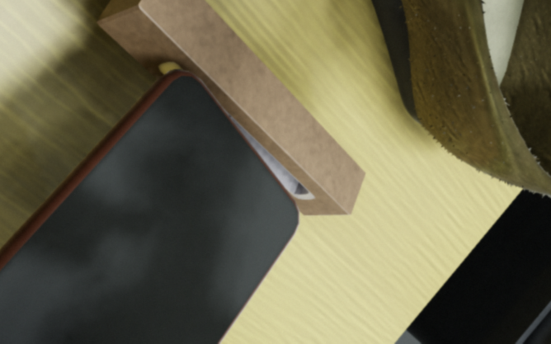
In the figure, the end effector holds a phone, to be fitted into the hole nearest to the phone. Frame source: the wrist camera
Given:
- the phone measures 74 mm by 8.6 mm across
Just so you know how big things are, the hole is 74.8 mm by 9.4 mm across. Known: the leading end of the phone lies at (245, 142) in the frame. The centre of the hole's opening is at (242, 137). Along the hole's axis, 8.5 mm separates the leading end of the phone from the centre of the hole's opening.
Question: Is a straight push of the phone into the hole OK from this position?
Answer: No. Swing the phone's rear end 12° right, pivoting on its leading end. Shift the phone 1.8 mm left and 13.9 mm away from the camera. Then slide it straight in.
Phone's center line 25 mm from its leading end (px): (201, 197)
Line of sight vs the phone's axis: 64°
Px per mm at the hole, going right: 2.8
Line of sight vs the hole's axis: 62°
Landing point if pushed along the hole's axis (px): (254, 122)
